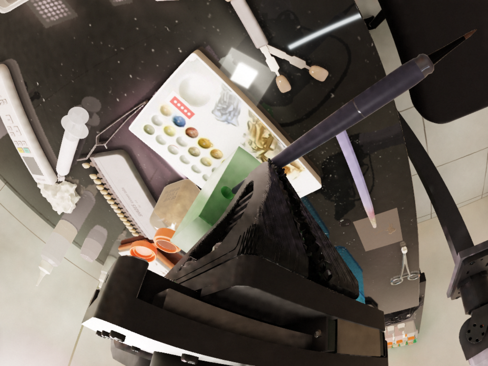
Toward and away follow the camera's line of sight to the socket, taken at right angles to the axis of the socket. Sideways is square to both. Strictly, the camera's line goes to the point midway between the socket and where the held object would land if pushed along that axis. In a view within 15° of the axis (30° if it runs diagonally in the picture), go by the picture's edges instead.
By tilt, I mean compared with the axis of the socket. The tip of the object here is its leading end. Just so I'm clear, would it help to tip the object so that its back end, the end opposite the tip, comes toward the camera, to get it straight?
No
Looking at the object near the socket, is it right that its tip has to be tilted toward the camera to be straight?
Yes
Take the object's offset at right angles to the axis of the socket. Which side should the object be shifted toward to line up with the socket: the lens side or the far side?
the lens side
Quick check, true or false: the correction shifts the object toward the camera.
True
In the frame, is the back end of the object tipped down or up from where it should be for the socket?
down
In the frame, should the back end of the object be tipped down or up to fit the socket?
up
